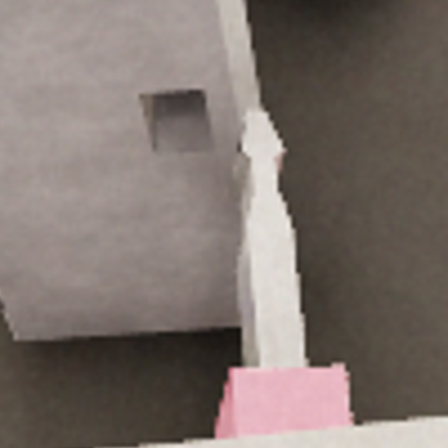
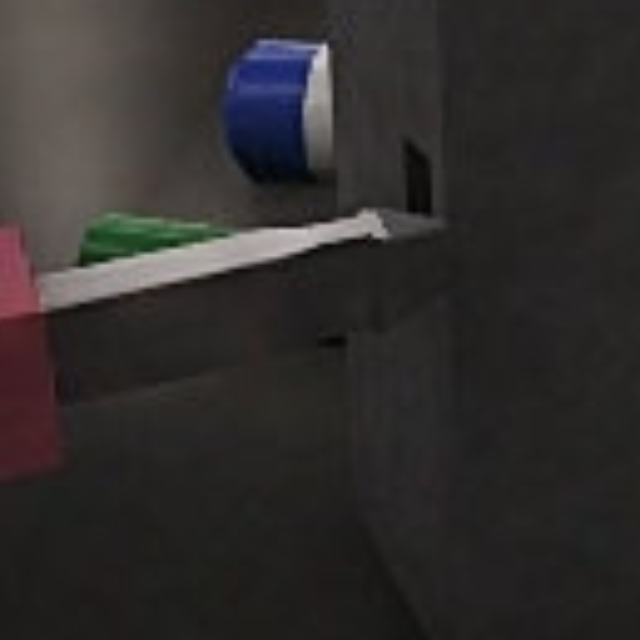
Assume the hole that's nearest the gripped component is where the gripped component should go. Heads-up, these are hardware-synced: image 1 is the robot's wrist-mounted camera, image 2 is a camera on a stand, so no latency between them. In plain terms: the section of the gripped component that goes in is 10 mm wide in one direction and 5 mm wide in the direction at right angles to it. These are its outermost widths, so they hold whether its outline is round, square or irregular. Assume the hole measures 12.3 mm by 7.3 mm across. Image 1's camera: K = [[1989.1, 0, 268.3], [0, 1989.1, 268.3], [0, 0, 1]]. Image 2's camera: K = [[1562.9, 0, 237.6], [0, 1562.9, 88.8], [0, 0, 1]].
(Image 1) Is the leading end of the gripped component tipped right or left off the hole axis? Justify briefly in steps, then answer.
Leading end at (252, 125)
30 mm back along its center line: (273, 356)
If it were straight, that would be at (257, 354)
The difference has a component of 16.3 px right
At about 9.31 px/mm, that's 16.3 / 9.31 = 1.8 mm
Its tail end leans asin(1.8 / 30) = 3° that way, so its leading end points left
=> left
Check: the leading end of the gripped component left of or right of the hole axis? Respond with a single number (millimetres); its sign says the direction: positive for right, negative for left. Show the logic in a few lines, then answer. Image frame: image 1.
Leading end at (252, 125), hole at (178, 122)
Gap along the axis ≈ 0.5 mm
Pushed straight in, it lands at (252, 121)
Its miss has a component of 73.9 px right
Scale that way ≈ 8.69 px/mm
Offset = 73.9 / 8.69 = 8.5 mm
=> 8.5
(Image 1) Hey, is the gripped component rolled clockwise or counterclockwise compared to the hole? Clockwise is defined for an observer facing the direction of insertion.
clockwise
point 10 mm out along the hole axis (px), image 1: (178, 195)
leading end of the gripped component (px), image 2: (446, 255)
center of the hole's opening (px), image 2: (419, 210)
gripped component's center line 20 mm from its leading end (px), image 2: (222, 304)
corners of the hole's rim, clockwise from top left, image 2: (403, 133), (430, 159), (435, 288), (409, 256)
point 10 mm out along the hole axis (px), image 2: (313, 227)
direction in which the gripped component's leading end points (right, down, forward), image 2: [0.96, -0.18, 0.23]
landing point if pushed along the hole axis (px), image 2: (452, 254)
